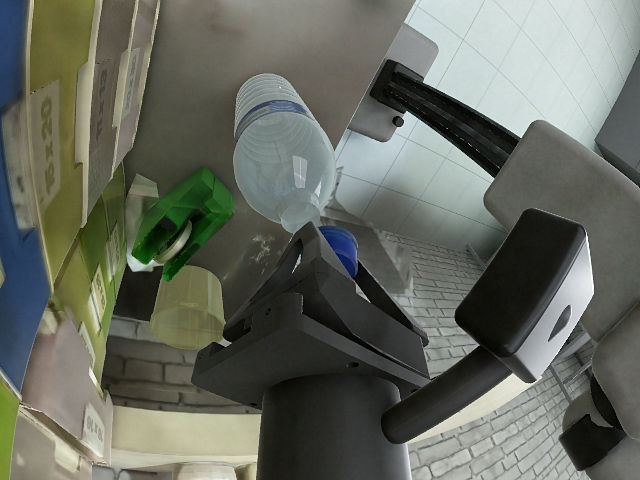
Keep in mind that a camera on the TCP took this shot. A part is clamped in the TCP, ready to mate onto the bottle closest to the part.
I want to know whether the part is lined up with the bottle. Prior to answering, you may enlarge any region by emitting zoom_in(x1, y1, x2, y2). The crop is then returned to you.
zoom_in(230, 160, 370, 300)
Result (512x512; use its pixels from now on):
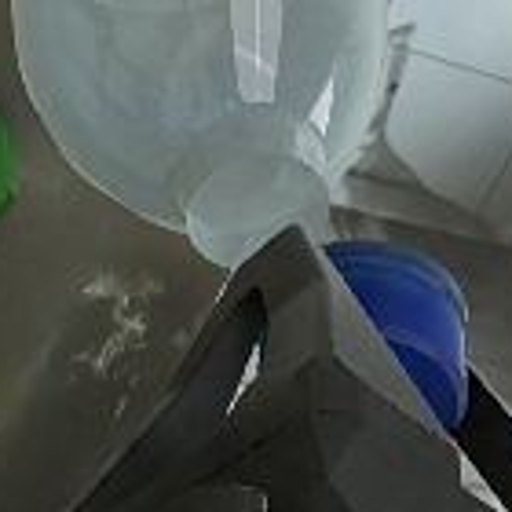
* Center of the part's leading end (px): [362, 321]
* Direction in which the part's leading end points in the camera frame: [0.04, -0.65, 0.76]
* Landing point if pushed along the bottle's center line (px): [331, 238]
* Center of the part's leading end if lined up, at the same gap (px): [284, 298]
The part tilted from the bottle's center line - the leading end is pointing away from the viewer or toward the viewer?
Away
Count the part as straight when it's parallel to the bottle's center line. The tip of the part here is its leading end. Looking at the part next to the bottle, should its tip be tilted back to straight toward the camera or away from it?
Its tip should be tilted back toward the camera.
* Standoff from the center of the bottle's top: 2.3 cm
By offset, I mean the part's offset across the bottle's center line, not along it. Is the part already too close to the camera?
No
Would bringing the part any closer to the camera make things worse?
No
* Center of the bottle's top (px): [259, 214]
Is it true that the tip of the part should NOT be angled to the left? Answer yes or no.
no
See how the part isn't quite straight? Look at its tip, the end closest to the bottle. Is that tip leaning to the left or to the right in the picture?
Right
